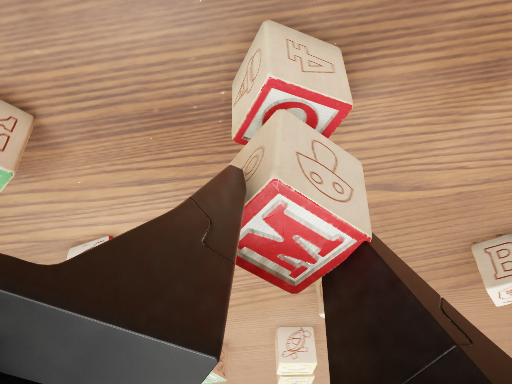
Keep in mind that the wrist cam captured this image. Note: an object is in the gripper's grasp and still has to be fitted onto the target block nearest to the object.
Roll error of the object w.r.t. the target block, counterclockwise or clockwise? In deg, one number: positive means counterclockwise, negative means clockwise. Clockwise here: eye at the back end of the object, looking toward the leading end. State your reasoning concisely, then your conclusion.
Across its leading end, its midline runs from (247, 141) to (328, 193)
Matched to the target block, that would run from (243, 148) to (334, 187)
So it's rolled about 11° clockwise
So: -11

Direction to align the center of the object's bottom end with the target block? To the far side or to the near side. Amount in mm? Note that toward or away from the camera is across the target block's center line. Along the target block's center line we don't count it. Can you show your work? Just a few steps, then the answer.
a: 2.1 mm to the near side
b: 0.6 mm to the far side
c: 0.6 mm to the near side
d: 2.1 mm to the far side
Leading end at (289, 168), target block at (290, 124)
Gap along the axis ≈ 20.0 mm
Pushed straight on, it lands at (285, 120)
Its miss has a component of 4.8 px to the near side
Scale that way ≈ 2.26 px/mm
Offset = 4.8 / 2.26 = 2.1 mm
So: d

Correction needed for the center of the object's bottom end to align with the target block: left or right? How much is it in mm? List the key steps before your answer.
Leading end at (289, 168), target block at (290, 124)
Gap along the axis ≈ 20.0 mm
Pushed straight on, it lands at (285, 120)
Its miss has a component of 4.8 px left
Scale that way ≈ 3.13 px/mm
Offset = 4.8 / 3.13 = 1.5 mm
So: right, 1.5 mm

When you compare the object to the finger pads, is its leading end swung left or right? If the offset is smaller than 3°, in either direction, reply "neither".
neither

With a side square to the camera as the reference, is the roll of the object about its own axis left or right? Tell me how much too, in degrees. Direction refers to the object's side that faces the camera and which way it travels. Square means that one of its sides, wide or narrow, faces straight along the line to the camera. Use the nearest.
right, 36°

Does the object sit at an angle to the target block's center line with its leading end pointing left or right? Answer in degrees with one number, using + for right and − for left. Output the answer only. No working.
5

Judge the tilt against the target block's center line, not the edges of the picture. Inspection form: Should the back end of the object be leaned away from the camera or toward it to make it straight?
The back end should be leaned 12° away from the camera.

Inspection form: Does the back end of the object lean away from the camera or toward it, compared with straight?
The back end leans 12° toward the camera.

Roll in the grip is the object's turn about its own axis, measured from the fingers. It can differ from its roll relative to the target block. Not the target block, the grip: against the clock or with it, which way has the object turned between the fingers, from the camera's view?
with
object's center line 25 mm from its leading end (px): (286, 229)
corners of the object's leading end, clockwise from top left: (280, 104), (364, 162), (297, 220), (219, 173)
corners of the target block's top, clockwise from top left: (268, 74), (356, 105), (308, 164), (229, 142)
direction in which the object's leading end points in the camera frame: [0.09, -0.65, 0.75]
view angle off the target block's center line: 45°
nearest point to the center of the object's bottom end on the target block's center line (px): (295, 172)
